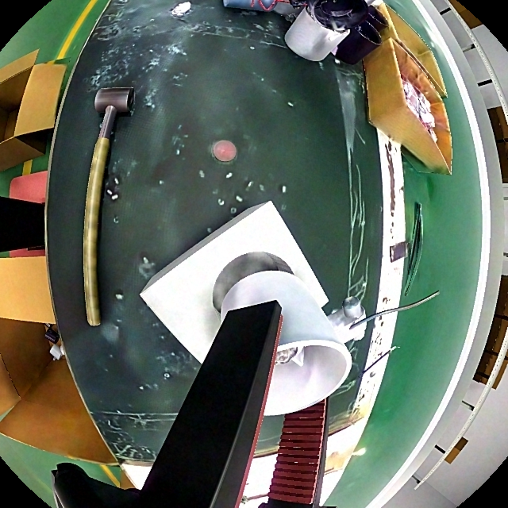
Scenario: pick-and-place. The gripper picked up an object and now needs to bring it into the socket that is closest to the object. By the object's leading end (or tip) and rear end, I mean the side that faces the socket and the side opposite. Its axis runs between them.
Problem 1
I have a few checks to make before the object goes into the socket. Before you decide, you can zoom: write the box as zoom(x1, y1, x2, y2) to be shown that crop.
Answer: zoom(180, 210, 390, 420)
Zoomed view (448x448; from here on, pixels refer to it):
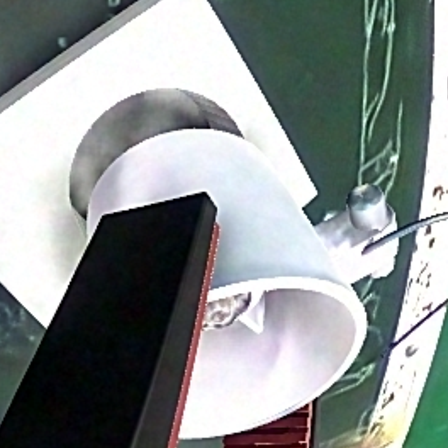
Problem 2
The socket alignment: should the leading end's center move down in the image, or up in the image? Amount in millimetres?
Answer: up, 6.7 mm
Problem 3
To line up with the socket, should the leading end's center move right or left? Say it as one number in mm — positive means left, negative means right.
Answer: 3.0
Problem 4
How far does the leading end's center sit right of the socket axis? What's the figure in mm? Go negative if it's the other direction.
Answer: 3.0
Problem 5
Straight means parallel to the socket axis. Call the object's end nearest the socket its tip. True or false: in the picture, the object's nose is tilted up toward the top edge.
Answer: True
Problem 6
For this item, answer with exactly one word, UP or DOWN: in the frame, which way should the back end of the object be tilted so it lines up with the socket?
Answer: UP
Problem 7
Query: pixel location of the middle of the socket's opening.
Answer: (164, 183)
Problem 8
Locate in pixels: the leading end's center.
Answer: (186, 215)
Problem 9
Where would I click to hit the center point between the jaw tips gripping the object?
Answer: (231, 302)
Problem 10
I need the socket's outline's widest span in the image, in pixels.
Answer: 189 px
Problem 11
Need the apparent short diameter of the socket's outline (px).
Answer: 172 px
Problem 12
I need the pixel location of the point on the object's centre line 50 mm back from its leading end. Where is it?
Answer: (230, 357)
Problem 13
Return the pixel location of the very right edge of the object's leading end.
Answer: (277, 211)
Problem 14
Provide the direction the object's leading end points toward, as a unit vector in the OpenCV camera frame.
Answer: [-0.14, -0.39, 0.91]
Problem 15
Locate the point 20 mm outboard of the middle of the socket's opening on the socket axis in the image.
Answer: (188, 204)
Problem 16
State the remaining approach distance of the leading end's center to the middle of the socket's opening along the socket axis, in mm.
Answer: 10.7 mm
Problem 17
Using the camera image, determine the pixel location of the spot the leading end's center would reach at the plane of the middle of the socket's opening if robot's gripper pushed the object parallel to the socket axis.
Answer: (174, 203)
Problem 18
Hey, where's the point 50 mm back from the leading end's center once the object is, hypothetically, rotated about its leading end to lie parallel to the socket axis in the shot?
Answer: (275, 297)
